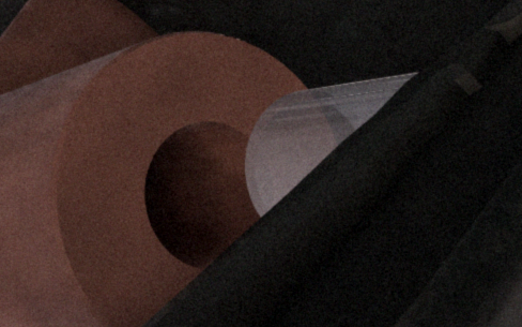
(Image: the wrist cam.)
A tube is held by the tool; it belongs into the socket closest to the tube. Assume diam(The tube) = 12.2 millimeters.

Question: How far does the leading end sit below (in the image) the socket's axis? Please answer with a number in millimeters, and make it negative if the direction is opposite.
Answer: -0.5
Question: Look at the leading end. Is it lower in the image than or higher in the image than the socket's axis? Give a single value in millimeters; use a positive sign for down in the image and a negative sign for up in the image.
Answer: -0.5
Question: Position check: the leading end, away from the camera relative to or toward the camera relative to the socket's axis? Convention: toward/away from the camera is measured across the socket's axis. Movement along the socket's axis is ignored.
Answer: toward
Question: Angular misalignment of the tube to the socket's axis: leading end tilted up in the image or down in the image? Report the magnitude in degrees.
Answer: up, 3.8°
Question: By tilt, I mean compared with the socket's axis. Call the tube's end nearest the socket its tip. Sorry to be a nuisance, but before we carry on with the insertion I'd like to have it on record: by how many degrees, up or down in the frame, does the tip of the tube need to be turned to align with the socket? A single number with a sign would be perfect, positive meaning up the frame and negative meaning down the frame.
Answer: -3.8°
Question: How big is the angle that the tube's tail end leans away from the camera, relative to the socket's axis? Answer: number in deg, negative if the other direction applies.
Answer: -0.5
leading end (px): [311, 166]
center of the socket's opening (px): [211, 194]
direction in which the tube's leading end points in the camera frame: [-0.66, 0.16, 0.74]
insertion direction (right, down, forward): [-0.65, 0.23, 0.72]
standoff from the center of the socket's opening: 19.0 mm
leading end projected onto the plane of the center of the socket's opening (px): [191, 193]
